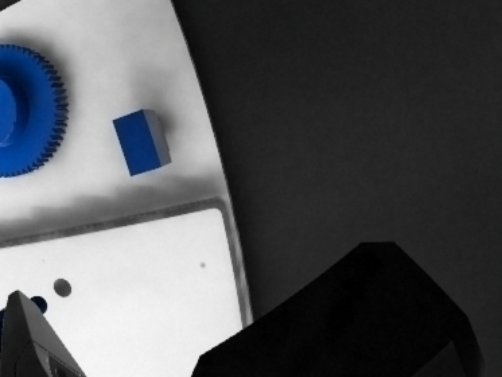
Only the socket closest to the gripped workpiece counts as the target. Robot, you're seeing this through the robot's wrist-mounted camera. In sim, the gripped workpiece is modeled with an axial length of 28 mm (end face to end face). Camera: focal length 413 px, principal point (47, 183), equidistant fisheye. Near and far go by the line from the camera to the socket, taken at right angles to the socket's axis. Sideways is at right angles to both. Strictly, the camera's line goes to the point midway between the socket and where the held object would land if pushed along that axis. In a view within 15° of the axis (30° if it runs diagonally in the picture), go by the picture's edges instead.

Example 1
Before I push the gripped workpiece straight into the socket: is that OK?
No. Tilt the gripped workpiece's back end 14° away from the camera, pivoting on its leading end. Shift the gripped workpiece 0.003 m away from the camera. Then slide it straight in.
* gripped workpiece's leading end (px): (38, 305)
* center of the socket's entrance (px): (62, 287)
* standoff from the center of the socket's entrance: 0.024 m
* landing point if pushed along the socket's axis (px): (66, 284)
